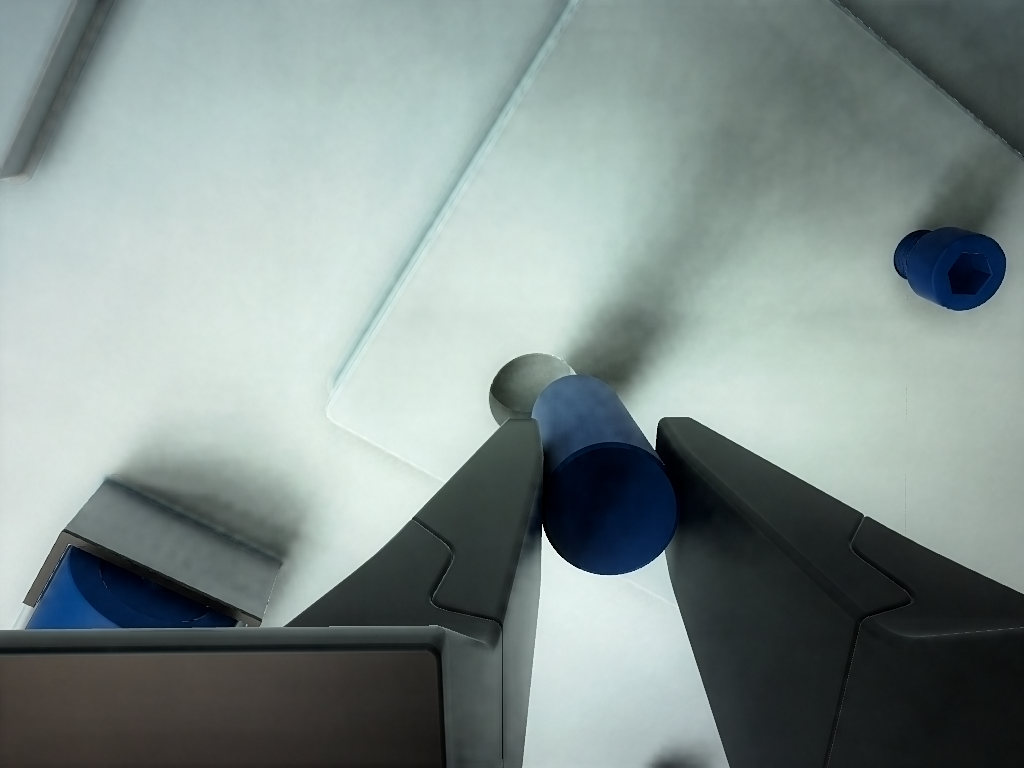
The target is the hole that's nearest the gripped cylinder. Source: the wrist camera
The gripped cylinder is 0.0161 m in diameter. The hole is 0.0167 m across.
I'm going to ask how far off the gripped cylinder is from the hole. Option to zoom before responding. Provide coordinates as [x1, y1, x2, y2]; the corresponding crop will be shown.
[310, 230, 710, 630]
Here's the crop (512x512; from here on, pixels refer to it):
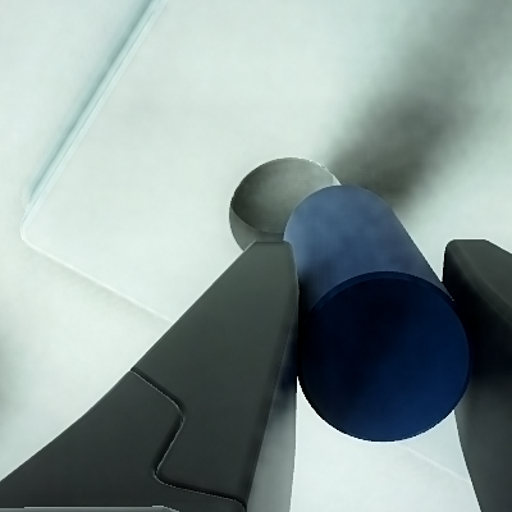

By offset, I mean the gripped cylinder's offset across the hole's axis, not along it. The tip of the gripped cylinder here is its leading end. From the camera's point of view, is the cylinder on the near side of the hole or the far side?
The far side.

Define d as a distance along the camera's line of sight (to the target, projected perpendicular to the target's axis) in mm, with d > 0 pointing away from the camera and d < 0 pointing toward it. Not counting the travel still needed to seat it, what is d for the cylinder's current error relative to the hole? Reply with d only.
3.3

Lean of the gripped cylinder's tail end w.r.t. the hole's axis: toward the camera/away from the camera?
toward

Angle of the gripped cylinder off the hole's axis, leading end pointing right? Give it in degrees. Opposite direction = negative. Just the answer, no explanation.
1
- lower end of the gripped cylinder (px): (342, 242)
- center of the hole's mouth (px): (288, 214)
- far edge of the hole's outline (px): (307, 265)
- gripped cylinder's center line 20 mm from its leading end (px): (355, 279)
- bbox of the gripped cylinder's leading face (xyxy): [283, 184, 401, 299]
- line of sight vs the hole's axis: 22 degrees
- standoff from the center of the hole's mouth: 8.0 mm
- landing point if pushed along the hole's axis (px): (333, 220)
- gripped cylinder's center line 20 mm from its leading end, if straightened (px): (369, 307)
